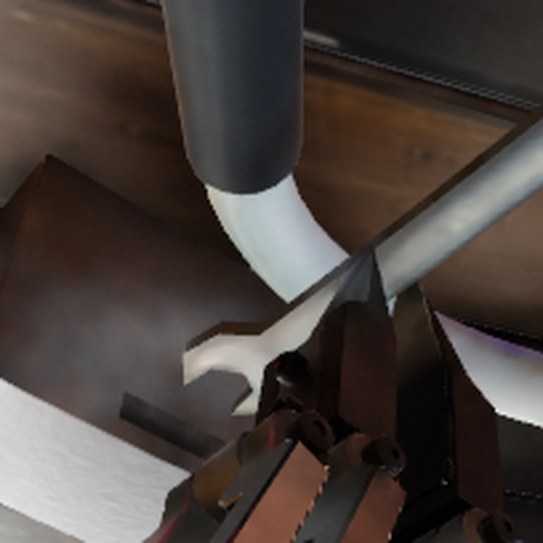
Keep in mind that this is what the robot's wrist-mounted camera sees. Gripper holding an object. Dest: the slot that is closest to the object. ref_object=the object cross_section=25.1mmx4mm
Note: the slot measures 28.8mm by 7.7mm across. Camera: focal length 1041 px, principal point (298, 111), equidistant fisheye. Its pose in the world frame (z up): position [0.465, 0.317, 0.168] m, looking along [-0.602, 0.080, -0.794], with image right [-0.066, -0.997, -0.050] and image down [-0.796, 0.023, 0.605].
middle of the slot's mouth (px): (173, 430)
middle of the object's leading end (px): (208, 393)
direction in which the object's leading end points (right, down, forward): [-0.65, 0.58, 0.50]
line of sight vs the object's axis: 46.4°
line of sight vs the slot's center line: 43.5°
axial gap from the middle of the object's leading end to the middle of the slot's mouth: 14.4 mm
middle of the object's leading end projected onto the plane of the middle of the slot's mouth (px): (173, 420)

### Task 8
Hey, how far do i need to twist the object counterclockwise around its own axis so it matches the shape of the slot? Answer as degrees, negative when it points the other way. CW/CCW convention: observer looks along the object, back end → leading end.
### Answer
7.1

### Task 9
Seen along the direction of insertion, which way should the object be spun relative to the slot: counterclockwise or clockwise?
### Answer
It should be spun counterclockwise.

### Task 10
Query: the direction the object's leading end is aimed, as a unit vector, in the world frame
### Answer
[-0.72, 0.70, -0.02]

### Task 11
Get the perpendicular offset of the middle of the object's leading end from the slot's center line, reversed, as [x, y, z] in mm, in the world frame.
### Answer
[-0.3, -0.4, 2.6]

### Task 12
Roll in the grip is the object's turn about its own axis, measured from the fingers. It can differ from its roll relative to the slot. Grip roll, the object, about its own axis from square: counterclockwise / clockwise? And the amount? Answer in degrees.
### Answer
0.3° counterclockwise

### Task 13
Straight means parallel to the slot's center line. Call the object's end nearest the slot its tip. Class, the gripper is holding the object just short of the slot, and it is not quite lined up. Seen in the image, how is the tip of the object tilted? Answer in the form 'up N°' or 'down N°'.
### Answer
up 2.0°

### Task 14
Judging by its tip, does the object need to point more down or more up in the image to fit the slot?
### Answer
down

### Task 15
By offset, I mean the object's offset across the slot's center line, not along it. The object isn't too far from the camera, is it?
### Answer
Yes, it is.

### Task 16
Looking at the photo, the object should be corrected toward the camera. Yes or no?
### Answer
Yes

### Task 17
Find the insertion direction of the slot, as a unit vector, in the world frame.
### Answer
[-0.74, 0.67, 0.00]

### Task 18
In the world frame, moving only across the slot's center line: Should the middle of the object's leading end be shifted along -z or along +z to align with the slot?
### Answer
+z
